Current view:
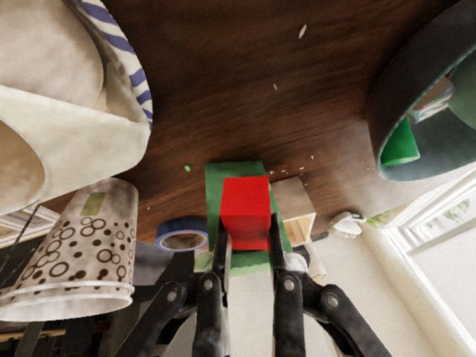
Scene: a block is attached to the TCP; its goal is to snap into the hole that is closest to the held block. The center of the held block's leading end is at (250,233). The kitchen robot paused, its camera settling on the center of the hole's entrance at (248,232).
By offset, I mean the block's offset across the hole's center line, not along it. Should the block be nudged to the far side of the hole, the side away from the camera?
Yes

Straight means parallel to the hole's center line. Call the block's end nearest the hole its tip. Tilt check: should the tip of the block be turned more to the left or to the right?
left

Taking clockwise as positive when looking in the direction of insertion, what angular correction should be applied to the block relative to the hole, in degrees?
-12°

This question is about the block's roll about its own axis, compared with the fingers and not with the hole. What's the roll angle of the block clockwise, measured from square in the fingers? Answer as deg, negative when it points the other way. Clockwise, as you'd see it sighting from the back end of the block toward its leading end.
1

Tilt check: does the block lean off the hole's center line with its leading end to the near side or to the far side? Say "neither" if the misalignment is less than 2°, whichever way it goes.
Far side

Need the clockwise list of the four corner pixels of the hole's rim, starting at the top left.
(227,218), (262,214), (271,248), (232,254)

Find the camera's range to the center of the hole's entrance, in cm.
17.0 cm

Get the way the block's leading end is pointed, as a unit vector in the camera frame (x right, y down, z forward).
[0.11, 0.64, 0.76]

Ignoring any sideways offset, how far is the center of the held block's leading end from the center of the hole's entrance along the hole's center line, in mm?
9 mm

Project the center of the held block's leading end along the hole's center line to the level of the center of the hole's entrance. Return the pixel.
(249,237)

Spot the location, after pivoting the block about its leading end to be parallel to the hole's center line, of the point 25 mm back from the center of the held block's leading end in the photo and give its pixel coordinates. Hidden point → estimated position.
(255,219)

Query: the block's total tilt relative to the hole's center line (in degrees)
11
